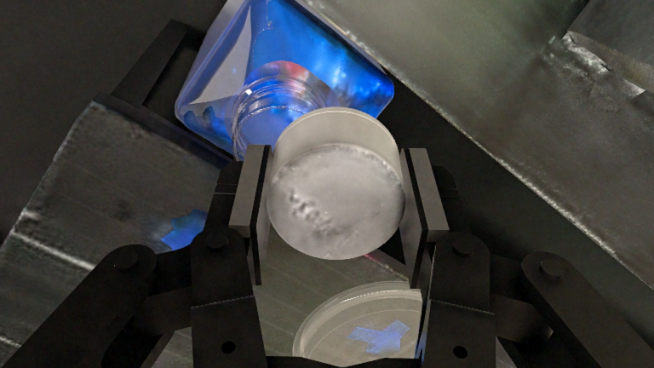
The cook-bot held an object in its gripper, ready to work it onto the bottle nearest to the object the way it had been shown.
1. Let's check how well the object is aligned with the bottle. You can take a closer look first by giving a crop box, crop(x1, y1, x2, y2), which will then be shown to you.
crop(160, 0, 450, 290)
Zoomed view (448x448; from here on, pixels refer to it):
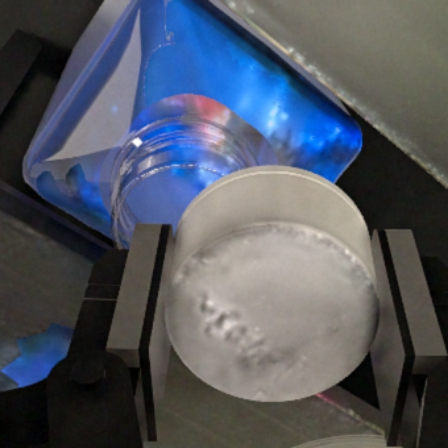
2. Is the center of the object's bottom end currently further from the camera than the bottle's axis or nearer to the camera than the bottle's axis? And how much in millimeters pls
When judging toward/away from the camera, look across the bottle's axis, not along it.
0 mm
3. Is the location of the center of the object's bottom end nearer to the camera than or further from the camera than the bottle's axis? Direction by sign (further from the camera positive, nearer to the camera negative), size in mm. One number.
0
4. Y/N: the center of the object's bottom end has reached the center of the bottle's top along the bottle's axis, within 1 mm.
no
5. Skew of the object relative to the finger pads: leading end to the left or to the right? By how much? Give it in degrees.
right, 0.9°
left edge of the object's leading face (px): (173, 265)
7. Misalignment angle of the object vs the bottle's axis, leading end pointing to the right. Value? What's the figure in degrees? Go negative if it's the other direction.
6.3
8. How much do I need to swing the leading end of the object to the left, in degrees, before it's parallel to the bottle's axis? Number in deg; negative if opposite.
6.3
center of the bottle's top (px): (186, 231)
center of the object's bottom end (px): (271, 257)
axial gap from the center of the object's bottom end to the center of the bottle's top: 18 mm
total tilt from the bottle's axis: 6.3°
